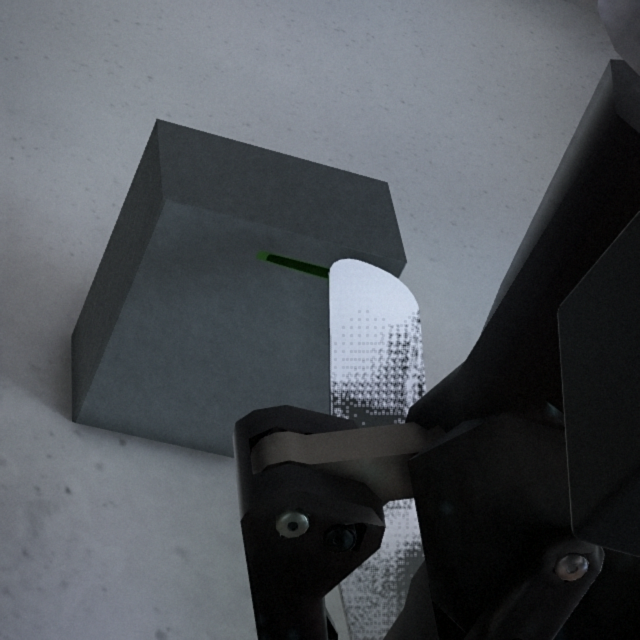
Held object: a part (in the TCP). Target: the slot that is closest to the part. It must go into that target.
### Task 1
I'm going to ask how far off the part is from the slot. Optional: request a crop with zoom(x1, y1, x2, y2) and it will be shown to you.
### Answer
zoom(250, 130, 560, 440)
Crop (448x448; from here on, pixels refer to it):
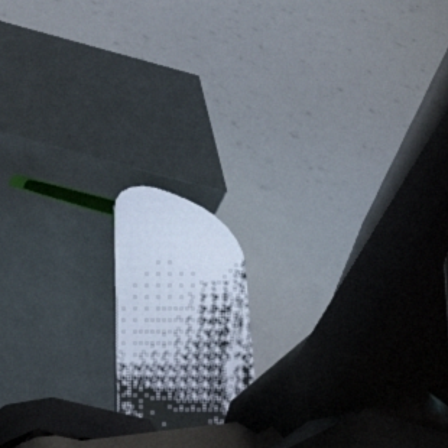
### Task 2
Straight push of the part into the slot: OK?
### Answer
Not yet. Tilt the part's rear end 6° right, pivoting on its leading end. Move the part 15.7 mm left and 5.6 mm to the far side. Then push it straight in.
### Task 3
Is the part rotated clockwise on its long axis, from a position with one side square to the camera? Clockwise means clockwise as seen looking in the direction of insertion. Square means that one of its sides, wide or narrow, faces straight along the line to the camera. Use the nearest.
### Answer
Yes
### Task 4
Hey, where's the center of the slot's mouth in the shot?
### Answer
(96, 203)
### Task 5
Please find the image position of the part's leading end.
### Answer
(177, 197)
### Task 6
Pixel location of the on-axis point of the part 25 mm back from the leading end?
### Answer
(182, 281)
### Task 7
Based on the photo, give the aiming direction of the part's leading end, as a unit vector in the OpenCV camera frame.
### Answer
[-0.01, -0.64, 0.77]
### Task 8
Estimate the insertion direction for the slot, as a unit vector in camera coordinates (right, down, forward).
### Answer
[-0.11, -0.61, 0.78]
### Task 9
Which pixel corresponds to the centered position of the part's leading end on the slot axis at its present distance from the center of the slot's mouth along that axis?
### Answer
(102, 236)
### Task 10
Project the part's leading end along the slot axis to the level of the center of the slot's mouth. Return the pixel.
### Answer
(170, 164)
